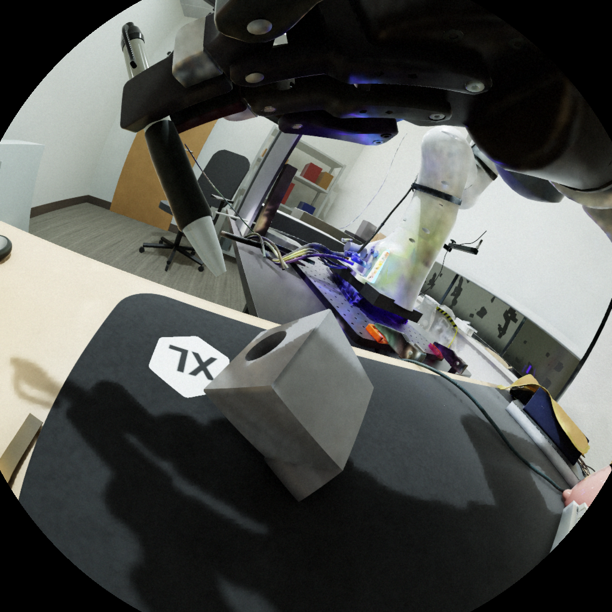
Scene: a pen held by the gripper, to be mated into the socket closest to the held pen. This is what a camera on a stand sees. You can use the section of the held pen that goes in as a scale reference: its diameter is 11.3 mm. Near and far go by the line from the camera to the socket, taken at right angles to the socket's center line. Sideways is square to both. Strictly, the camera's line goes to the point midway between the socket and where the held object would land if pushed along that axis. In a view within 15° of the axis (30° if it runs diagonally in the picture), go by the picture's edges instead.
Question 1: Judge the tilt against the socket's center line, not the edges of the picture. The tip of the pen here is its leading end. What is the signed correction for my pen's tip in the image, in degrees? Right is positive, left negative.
4°
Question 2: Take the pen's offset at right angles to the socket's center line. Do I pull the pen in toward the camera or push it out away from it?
Push it out away from the camera, 5 mm.
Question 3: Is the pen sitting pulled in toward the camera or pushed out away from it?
Pulled in toward the camera, 5 mm.
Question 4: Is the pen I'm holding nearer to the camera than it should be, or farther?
It's nearer than it should be.
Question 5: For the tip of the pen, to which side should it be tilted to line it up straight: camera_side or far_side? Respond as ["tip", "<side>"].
["tip", "camera_side"]
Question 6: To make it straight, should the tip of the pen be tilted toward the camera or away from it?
The tip should be tilted 3° toward the camera.
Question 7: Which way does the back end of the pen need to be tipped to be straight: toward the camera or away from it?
The back end needs to be tipped away from the camera.
